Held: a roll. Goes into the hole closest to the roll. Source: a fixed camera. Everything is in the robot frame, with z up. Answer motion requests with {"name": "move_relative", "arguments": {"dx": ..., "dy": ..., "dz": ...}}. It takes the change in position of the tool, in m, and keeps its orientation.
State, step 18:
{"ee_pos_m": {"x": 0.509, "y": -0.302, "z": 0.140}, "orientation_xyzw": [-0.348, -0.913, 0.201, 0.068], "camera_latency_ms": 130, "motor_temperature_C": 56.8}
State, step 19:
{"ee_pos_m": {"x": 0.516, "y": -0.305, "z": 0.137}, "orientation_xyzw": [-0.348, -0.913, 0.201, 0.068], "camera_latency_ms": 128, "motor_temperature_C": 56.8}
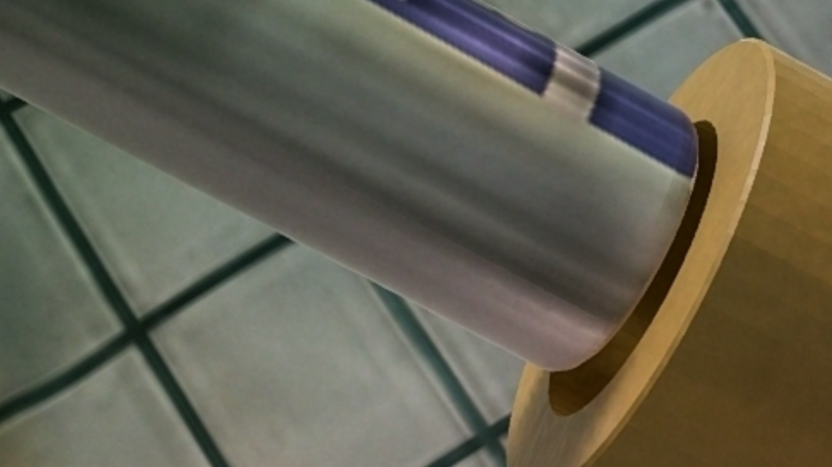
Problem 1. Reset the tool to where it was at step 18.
{"name": "move_relative", "arguments": {"dx": -0.007, "dy": 0.003, "dz": 0.003}}
